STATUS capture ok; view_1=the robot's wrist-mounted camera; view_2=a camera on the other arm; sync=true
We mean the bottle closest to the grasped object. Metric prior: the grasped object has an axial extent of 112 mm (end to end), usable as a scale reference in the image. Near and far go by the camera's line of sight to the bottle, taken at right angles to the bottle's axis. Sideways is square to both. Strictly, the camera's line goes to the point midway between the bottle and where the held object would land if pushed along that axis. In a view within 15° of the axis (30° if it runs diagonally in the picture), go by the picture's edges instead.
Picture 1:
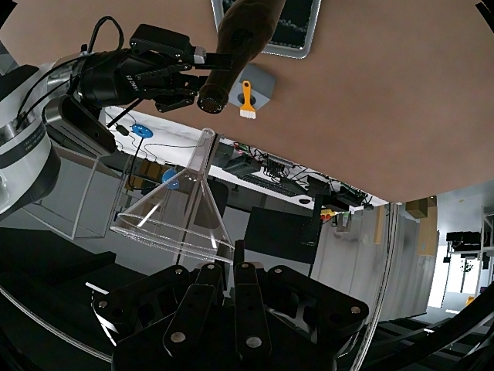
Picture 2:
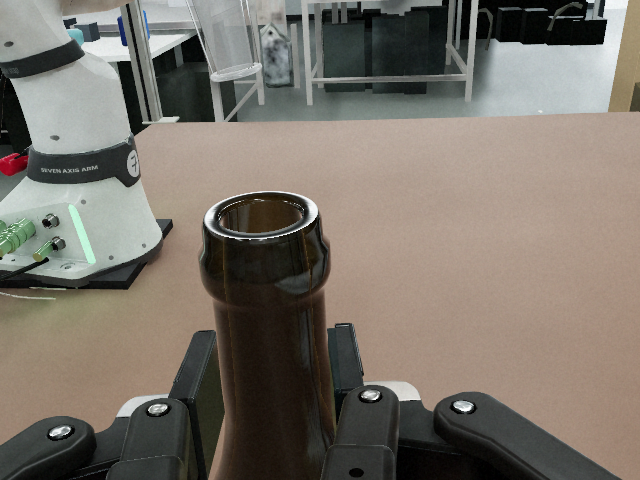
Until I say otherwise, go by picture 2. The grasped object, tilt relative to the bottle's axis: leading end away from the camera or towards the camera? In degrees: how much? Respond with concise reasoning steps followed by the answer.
If it were straight, the grasped object would be seen about 79° from end-on
It's seen about 83° from end-on
Its rear end leans 83 - 79 = 4° away from the camera, so its leading end points towards the camera
Answer: Towards, 4 degrees

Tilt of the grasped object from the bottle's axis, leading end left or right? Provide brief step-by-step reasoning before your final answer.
Leading end at [237, 75]
10 mm back along its center line: [225, 31]
If it were straight, that would be at [232, 30]
The difference has a component of 7.0 px left
At about 4.48 px/mm, that's 7.0 / 4.48 = 1.6 mm
Its rear end leans asin(1.6 / 10) = 9° that way, so its leading end points right
Answer: Right

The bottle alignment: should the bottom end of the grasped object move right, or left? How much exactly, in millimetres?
Right, 2.2 mm

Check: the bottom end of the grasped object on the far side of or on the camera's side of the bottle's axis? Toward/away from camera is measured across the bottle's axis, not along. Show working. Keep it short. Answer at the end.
Picture 2: leading end at [237, 75], bottle at [261, 213]
Picture 1: leading end at [208, 131], bottle at [209, 106]
Let g be the gap along the axis, d the offset away from picture 2's camera, and s the offset to the right in picture 2
s ≈ -2.2 mm
In picture 2 it looks 32.4 mm out along the axis: 0.91 g + 0.41 d = 32.4
In picture 1 it looks 8.8 mm across the axis (right is positive): 0.93 d + 0.37 s = 8.8
Solving: g = 30.9 mm, d = 10.3 mm
Answer: Far side

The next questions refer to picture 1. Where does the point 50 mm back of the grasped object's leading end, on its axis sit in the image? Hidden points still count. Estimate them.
[192, 177]

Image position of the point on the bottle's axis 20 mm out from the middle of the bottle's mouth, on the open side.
[202, 121]

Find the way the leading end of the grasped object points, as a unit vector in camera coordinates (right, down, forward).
[0.18, -0.89, 0.41]

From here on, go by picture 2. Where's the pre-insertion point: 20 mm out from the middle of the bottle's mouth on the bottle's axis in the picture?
[252, 133]

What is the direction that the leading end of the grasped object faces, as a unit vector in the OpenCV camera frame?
[0.21, 0.89, 0.42]

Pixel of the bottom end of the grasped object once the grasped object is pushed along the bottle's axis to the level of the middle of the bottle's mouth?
[250, 198]

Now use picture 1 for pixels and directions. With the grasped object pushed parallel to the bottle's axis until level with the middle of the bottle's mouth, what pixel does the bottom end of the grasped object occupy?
[218, 106]

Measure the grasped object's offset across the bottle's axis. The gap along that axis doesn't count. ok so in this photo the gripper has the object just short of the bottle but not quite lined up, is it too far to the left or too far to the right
too far to the right

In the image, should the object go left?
Yes
